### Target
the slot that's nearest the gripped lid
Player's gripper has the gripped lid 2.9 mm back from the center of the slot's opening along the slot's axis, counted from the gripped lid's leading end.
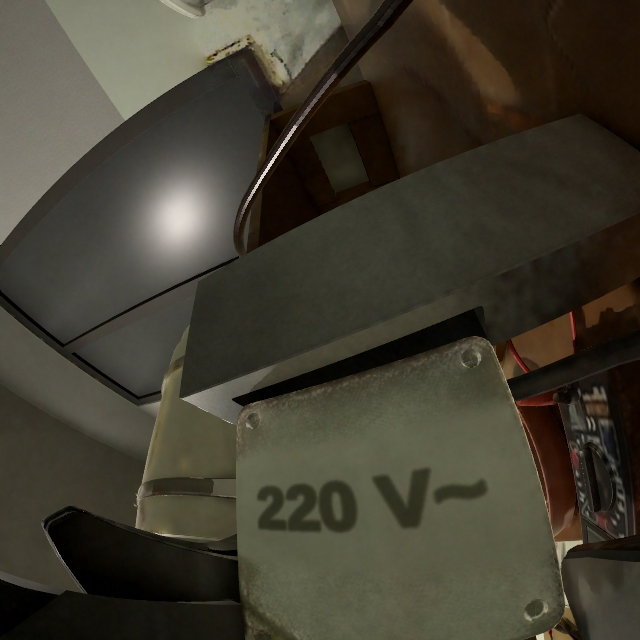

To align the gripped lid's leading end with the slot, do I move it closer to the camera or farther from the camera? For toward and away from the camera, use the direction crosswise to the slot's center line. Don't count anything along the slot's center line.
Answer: Closer
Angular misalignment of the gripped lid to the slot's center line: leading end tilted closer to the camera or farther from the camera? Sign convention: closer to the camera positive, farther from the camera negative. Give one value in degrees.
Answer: 0
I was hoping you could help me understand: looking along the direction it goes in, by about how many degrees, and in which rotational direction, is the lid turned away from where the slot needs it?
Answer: 3° clockwise
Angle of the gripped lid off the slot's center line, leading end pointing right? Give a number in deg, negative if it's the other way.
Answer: 1
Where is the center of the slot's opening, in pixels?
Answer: [355, 372]
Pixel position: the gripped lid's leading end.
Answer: [358, 383]
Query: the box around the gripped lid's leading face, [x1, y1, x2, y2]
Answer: [240, 330, 480, 419]
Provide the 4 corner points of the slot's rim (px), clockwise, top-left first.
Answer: [229, 399], [483, 304], [486, 337], [261, 416]
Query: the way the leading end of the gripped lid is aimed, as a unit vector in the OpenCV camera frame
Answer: [-0.09, -0.78, 0.63]
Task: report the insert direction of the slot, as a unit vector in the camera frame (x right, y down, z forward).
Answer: [-0.10, -0.77, 0.63]
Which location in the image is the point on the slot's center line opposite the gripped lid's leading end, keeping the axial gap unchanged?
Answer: [356, 380]
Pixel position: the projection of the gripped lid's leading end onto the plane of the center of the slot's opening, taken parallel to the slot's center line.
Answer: [357, 375]
